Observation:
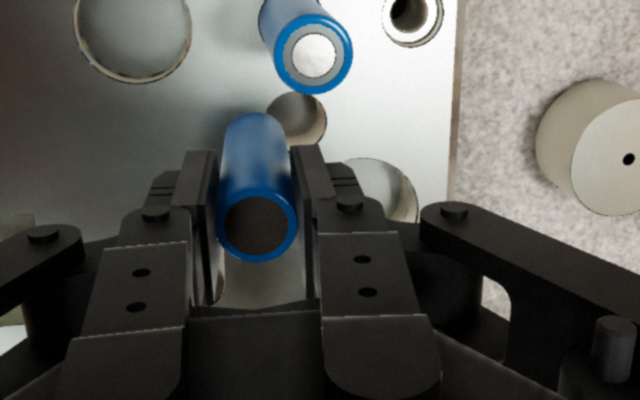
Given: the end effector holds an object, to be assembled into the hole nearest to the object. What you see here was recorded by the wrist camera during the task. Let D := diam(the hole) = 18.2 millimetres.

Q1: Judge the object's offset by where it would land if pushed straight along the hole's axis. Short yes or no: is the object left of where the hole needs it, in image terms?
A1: Yes
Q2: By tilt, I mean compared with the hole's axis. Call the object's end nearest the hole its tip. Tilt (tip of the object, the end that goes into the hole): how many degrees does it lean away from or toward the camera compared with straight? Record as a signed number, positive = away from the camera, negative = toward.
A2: 1.9°
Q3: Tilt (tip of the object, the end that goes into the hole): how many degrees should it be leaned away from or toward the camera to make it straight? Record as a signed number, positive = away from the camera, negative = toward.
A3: -1.9°
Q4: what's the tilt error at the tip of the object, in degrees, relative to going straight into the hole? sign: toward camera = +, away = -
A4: -1.9°
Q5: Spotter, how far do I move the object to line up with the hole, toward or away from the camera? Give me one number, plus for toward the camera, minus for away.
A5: +1.1 mm
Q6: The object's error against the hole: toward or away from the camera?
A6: Away
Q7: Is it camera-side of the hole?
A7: No.
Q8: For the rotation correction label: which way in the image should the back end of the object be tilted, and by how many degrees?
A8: Right, 3.0°
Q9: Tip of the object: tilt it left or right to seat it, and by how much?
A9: Left by 3.0°
